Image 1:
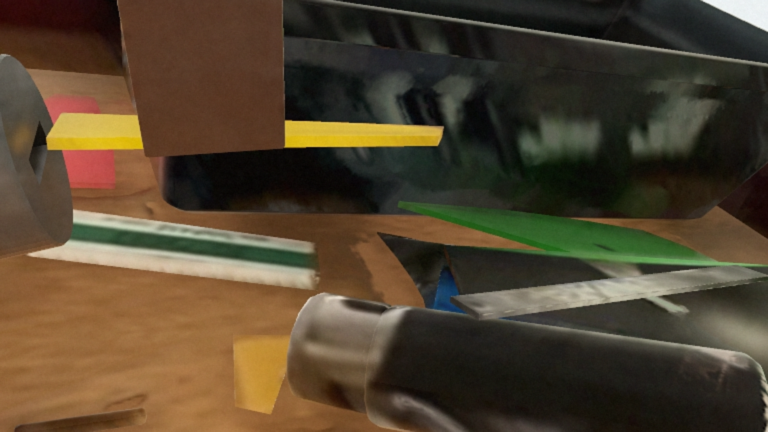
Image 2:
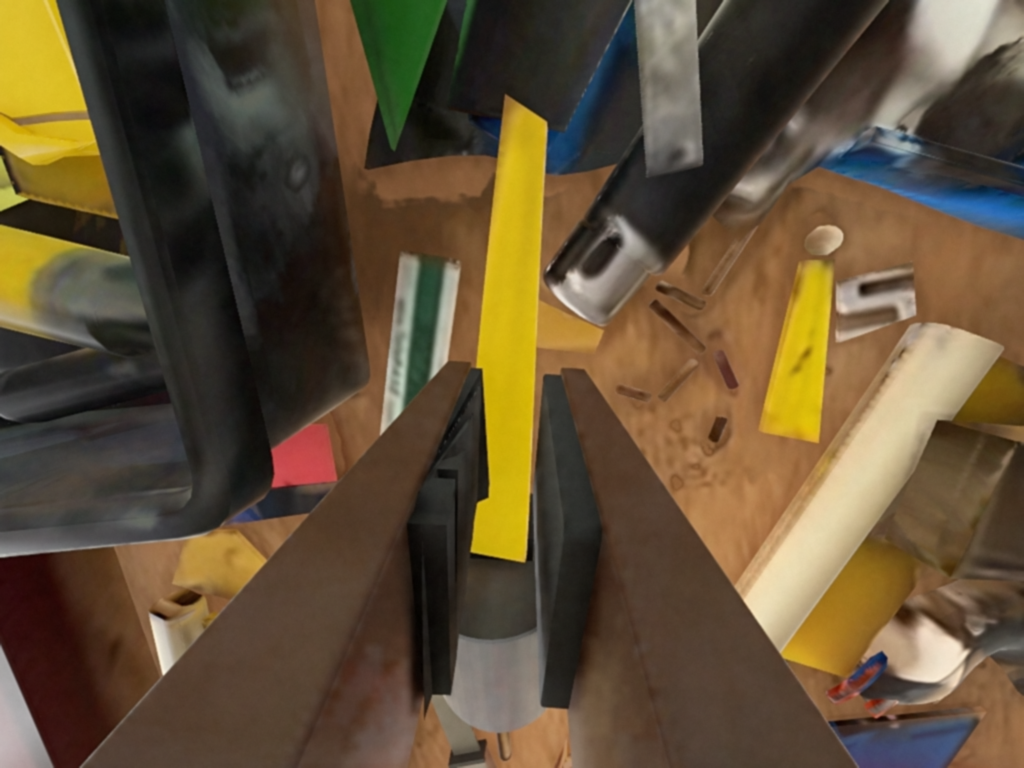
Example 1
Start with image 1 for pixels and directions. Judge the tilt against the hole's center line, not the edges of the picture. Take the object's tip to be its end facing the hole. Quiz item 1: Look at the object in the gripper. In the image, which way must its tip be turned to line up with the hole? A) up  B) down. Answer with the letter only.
B
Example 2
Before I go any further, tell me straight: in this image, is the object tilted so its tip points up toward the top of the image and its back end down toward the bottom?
Yes
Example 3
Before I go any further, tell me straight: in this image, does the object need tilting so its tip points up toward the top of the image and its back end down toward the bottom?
No
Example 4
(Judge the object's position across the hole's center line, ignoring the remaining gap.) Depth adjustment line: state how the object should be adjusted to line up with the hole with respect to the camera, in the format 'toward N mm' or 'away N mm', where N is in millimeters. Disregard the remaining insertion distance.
away 1 mm
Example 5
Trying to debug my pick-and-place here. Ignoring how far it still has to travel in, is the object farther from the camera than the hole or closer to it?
Closer
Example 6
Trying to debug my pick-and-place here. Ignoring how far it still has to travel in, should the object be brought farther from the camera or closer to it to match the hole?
Farther
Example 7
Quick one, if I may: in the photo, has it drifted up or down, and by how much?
Up, 4 mm
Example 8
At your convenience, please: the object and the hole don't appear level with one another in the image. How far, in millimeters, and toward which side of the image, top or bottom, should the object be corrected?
Toward the bottom, 4 mm
